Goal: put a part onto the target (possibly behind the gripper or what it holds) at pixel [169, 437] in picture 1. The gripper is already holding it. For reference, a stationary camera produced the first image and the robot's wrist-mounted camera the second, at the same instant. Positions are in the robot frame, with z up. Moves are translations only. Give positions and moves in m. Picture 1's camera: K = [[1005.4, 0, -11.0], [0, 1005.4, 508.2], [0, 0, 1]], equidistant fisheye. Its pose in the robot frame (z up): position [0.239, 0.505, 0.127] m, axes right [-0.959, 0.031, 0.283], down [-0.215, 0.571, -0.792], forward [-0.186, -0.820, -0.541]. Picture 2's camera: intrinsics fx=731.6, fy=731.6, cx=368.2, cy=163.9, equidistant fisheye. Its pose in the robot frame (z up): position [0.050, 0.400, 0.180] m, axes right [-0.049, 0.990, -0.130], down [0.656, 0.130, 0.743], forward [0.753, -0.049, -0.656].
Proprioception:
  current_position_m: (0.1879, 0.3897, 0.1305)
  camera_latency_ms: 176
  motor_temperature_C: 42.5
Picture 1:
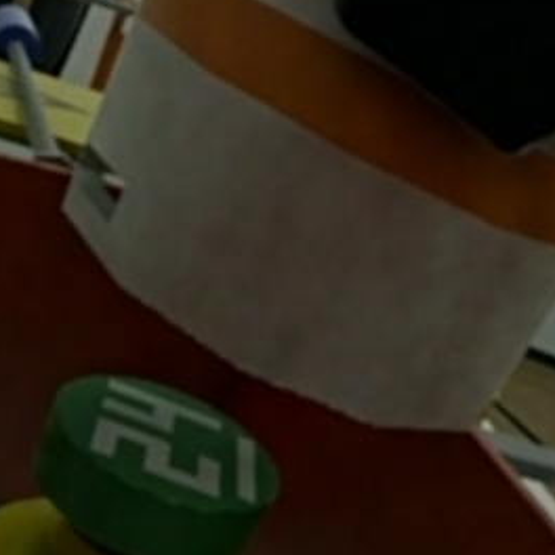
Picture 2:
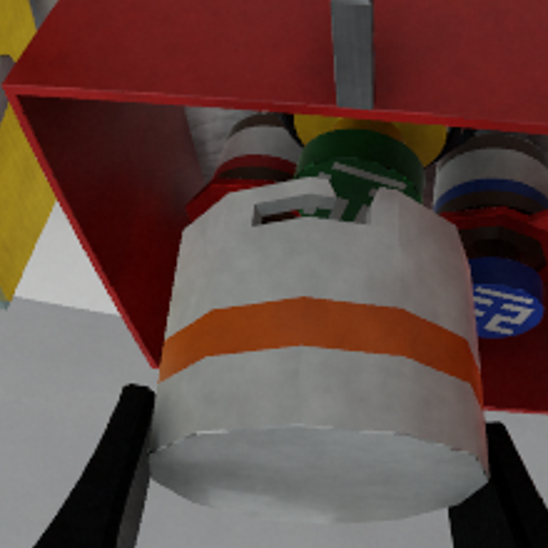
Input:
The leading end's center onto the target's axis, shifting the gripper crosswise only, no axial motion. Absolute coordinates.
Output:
(0.1958, 0.3934, 0.1305)

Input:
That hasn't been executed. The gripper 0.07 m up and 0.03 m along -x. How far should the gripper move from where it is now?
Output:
(-0.0300, 0.0000, 0.0700)
